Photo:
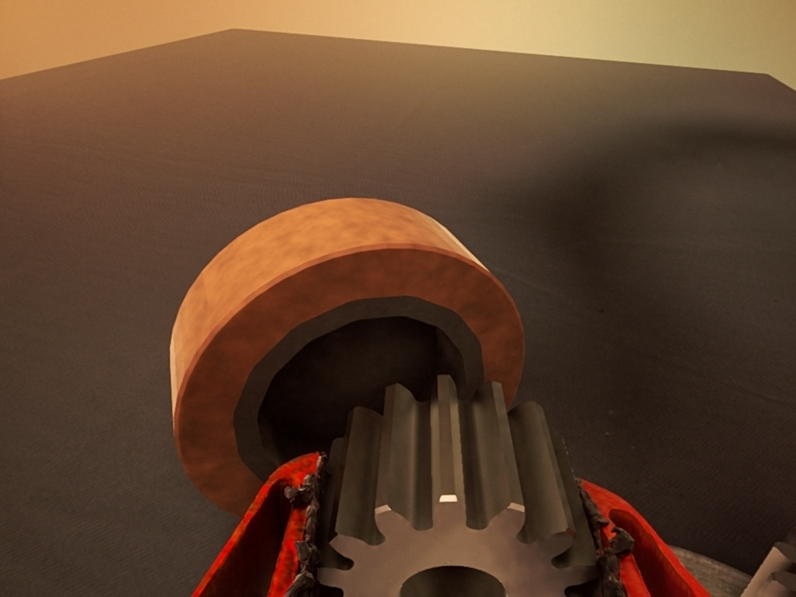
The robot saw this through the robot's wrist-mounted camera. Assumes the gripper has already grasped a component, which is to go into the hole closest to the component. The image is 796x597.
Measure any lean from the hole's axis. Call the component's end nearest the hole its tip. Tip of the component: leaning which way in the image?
Right

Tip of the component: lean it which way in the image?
Left

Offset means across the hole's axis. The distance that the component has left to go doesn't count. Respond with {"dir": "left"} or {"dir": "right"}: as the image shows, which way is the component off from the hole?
{"dir": "right"}

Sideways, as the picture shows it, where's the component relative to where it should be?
Too far right

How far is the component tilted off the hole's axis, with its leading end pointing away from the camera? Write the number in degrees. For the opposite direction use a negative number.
+10

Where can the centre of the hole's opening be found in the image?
(367, 407)

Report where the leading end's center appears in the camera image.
(446, 465)

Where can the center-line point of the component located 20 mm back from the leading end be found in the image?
(451, 566)

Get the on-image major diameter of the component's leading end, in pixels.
234 px

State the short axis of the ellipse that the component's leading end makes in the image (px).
167 px

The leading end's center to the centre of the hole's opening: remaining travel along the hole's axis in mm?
20.2 mm

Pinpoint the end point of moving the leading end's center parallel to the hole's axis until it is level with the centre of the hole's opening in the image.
(406, 394)
